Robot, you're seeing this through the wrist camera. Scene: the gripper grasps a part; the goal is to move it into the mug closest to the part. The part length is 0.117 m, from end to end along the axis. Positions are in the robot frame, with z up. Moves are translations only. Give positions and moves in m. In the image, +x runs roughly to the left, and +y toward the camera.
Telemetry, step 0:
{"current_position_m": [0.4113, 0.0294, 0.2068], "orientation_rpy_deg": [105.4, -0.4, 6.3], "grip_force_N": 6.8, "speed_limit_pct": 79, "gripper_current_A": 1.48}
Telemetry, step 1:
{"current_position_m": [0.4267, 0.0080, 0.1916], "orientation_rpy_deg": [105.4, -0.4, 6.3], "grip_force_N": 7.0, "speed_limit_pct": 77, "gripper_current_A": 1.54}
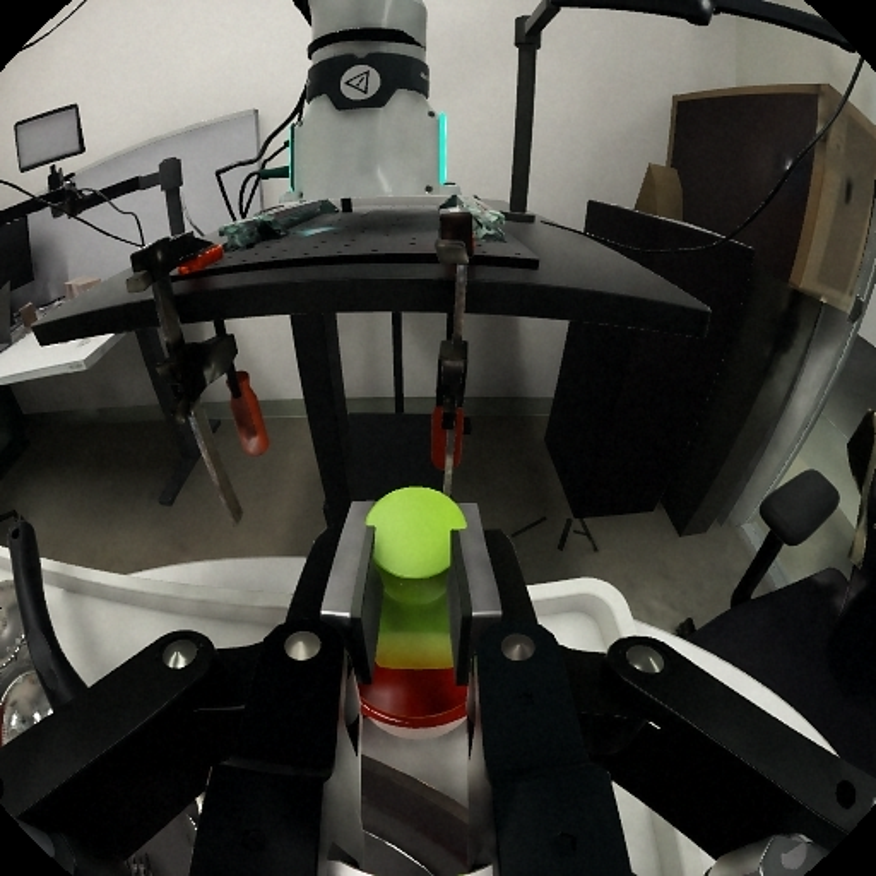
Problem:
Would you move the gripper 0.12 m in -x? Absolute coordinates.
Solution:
[0.3067, 0.0080, 0.1916]
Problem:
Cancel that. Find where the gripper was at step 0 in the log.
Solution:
[0.4113, 0.0294, 0.2068]
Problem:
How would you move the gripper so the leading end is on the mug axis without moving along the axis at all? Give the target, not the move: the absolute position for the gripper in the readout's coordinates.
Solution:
[0.4279, 0.0039, 0.1916]
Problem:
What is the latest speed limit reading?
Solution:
77%
